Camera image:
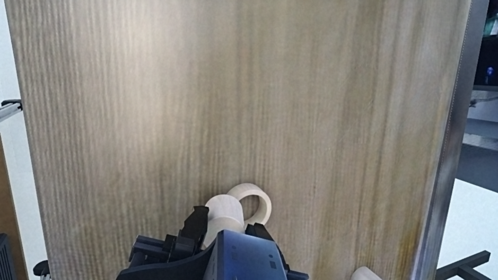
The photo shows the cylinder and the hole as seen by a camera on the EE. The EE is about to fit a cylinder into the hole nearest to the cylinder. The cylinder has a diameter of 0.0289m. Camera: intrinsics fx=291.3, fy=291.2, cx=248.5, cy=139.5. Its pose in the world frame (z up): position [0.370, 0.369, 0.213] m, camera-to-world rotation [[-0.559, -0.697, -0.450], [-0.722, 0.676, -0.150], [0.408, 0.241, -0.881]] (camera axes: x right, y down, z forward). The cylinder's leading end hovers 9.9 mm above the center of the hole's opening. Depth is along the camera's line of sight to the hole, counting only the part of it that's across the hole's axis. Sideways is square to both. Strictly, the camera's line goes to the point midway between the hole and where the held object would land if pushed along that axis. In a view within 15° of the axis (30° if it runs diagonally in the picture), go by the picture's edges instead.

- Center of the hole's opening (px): (250, 212)
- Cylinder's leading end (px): (223, 211)
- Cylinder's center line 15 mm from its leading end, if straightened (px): (230, 221)
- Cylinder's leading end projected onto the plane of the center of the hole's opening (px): (219, 205)
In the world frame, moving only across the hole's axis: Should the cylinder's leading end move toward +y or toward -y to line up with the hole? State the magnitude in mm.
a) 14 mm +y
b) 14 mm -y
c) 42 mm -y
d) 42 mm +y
b
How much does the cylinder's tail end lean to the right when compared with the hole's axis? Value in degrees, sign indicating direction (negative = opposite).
-17
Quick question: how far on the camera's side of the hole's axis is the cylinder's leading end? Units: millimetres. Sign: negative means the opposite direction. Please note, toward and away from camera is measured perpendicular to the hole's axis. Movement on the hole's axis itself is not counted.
25
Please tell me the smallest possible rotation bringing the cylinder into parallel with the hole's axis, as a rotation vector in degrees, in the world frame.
[16, -10, 0]
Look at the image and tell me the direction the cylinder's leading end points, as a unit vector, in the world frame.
[-0.18, -0.28, -0.94]
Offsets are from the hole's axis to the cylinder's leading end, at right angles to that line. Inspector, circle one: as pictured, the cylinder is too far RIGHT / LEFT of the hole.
Left
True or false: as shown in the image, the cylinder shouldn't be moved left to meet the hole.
True
